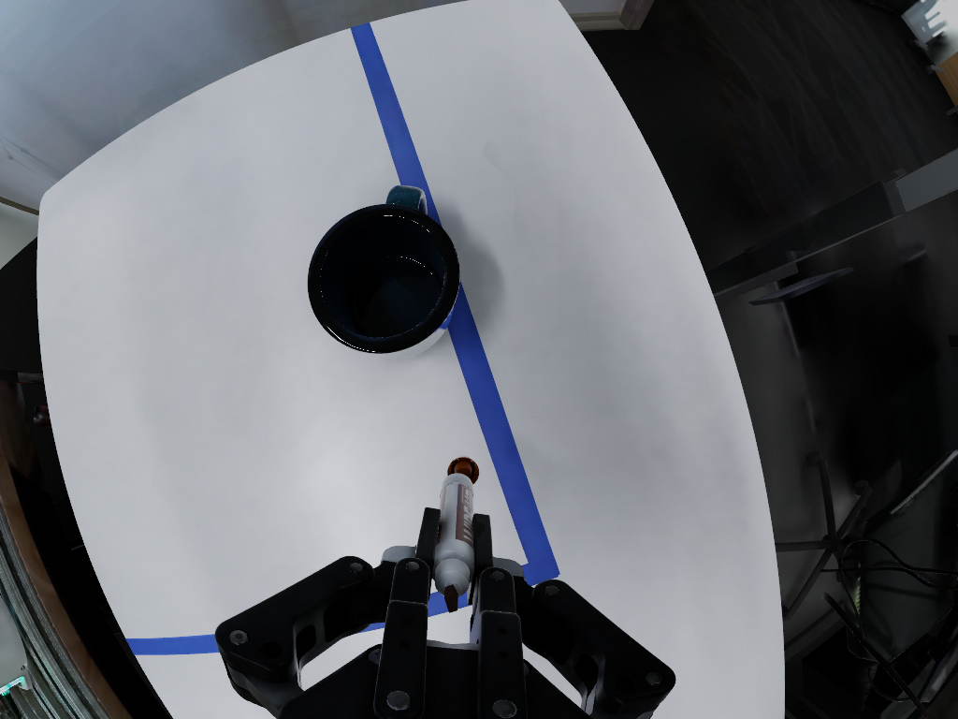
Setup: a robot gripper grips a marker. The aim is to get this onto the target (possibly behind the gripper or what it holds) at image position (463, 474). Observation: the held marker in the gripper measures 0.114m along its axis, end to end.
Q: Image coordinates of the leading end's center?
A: (457, 487)
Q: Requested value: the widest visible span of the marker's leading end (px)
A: 32 px
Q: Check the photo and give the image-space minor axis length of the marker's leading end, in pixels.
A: 29 px
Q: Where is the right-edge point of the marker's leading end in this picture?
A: (473, 487)
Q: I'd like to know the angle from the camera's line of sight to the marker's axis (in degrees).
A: 20.4 degrees
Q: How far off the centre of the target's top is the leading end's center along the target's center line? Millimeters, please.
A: Hard to tell when looking along the axis: roughly 0 to 19 mm. A look from the side would settle it.
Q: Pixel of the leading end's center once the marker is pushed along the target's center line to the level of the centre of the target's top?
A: (457, 485)
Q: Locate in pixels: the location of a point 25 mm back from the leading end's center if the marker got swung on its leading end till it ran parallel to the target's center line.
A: (457, 498)
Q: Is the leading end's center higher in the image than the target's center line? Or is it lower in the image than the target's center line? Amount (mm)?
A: lower, 6.7 mm
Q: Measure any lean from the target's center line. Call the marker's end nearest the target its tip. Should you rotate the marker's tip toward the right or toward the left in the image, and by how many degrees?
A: Toward the left, 1.5°
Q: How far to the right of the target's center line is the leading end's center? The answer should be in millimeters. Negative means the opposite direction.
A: -3.6
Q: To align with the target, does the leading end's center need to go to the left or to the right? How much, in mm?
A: right, 3.6 mm
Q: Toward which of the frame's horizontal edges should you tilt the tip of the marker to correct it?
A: Toward the bottom edge
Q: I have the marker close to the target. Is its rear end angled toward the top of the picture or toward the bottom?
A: Bottom
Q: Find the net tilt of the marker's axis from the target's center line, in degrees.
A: 8.2 degrees
